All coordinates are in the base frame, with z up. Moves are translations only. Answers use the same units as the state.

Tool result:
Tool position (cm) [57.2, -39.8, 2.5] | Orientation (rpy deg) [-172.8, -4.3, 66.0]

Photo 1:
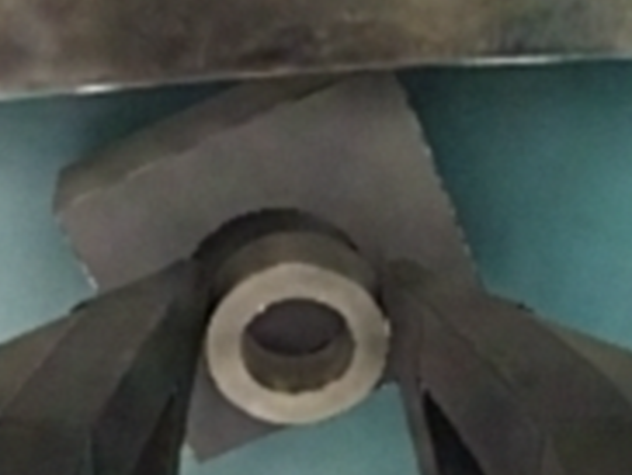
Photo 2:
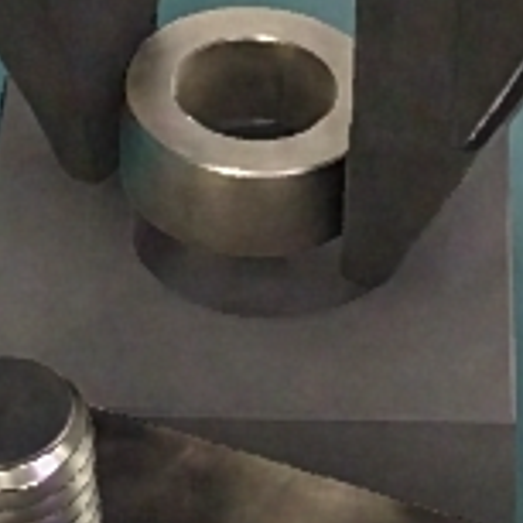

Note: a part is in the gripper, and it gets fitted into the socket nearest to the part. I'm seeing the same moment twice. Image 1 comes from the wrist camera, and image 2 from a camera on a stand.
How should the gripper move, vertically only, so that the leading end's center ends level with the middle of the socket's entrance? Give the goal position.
[57.2, -39.8, 1.9]
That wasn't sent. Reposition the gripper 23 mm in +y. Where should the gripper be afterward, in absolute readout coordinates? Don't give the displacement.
[57.2, -37.5, 2.5]
